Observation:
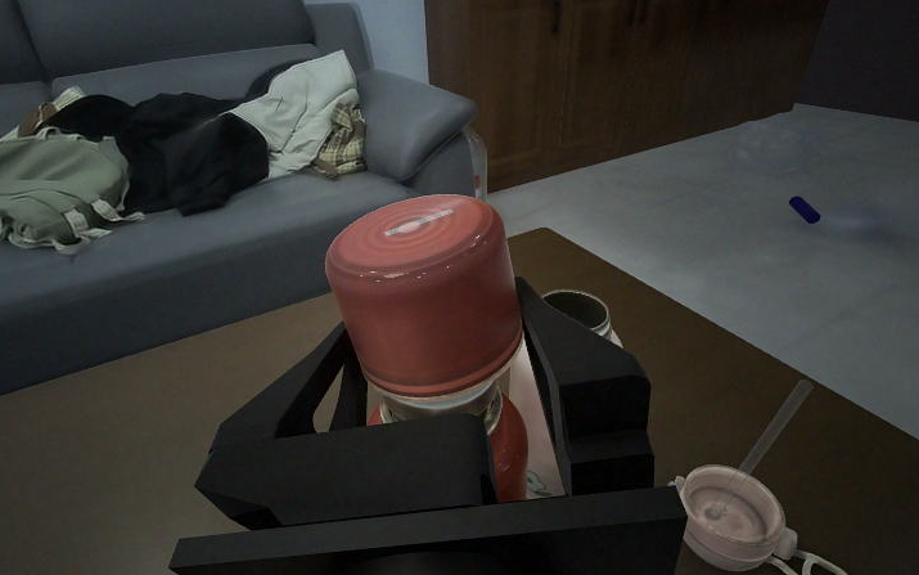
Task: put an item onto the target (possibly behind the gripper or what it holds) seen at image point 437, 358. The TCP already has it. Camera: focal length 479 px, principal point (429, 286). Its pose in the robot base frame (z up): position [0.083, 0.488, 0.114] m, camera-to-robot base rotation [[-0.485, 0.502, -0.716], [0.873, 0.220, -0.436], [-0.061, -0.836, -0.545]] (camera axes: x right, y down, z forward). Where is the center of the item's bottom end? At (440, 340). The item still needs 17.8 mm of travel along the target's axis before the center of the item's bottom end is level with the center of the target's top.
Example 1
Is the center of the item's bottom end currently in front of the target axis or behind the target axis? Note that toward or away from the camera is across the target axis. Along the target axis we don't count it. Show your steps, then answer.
Bottom at (440, 340), target at (437, 358)
Gap along the axis ≈ 17.8 mm
Pushed straight on, it lands at (442, 374)
Its miss has a component of 16.2 px toward the viewer
Scale that way ≈ 1.66 px/mm
Offset = 16.2 / 1.66 = 9.8 mm
Final answer: In front
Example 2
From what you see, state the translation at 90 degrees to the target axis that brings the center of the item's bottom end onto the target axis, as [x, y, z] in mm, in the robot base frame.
[-7.5, -6.5, 0.0]
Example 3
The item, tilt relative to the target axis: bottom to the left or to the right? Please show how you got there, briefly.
Bottom at (440, 340)
30 mm back along its center line: (422, 275)
If it were straight, that would be at (436, 274)
The difference has a component of 13.9 px to the left
At about 2.84 px/mm, that's 13.9 / 2.84 = 4.9 mm
Its tail end leans asin(4.9 / 30) = 9° that way, so its bottom points to the right
Final answer: Right
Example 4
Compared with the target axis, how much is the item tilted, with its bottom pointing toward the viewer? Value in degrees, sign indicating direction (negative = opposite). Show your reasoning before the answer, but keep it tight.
If it were straight, the item would be seen about 51° from end-on
It's seen about 52° from end-on
Its tail end leans 52 - 51 = 1° away from the viewer, so its bottom points toward the viewer
Final answer: 1
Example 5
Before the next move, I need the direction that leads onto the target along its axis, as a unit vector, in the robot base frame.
[0.00, 0.00, -1.00]
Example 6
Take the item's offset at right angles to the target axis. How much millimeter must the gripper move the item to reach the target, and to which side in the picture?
1.8 mm to the left
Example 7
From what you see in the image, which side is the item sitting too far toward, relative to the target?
The right
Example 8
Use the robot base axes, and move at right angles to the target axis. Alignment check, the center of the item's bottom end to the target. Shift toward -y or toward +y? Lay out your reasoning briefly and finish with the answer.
Move to the right ≈ -1.8 mm, along [-0.51, 0.86, 0.00]
Move away from the viewer ≈ 9.8 mm, along [-0.86, -0.51, 0.00]
y: -1.8 × 0.86 + 9.8 × -0.51 = -6.5 mm
Final answer: -y
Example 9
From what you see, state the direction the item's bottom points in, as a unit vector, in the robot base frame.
[-0.06, 0.15, -0.99]
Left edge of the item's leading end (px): (361, 356)
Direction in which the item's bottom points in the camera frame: [0.22, 0.83, 0.52]
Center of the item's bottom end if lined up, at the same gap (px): (435, 325)
